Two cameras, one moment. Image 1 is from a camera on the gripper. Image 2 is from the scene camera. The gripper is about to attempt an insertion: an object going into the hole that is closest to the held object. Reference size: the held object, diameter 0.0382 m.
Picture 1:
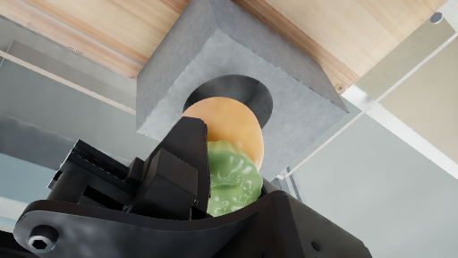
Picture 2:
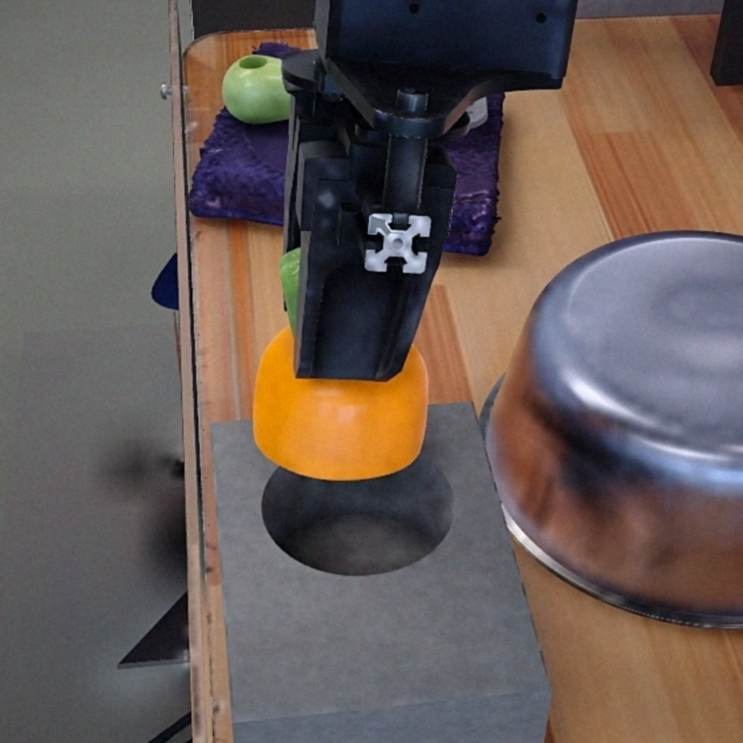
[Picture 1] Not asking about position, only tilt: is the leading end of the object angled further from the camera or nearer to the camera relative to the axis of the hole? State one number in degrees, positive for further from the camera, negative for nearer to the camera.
16

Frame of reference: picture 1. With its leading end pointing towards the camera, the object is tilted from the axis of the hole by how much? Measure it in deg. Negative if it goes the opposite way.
-16

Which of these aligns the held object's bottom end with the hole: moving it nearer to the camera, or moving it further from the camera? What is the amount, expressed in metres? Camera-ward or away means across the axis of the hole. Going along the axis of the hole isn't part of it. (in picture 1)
Further, 0.0017 m

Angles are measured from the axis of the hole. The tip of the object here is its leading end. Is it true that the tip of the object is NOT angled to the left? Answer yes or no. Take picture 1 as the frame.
yes

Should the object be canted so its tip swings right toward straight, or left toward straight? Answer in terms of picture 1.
Left
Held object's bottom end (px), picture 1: (218, 134)
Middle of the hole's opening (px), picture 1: (228, 113)
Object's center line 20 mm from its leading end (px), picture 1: (218, 159)
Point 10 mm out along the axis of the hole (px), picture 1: (232, 127)
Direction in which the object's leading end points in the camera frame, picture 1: [-0.03, -0.48, 0.88]
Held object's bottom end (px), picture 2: (337, 441)
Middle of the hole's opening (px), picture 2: (358, 503)
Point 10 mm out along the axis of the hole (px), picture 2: (358, 472)
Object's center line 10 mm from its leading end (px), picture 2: (341, 401)
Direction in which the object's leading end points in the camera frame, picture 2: [-0.09, 0.90, 0.43]
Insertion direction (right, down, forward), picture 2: [-0.01, 0.75, 0.66]
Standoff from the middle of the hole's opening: 0.0143 m
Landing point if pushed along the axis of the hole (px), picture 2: (337, 486)
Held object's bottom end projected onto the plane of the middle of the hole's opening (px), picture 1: (213, 113)

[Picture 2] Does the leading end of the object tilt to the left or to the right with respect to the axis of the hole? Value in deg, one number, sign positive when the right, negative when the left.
-5

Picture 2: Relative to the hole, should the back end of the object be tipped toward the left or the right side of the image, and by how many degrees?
Toward the left side, 5 degrees

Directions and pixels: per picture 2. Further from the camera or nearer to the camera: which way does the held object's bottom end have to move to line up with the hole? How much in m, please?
Nearer, 0.0054 m

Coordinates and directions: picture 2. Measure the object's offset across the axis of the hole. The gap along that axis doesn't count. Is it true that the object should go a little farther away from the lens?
No
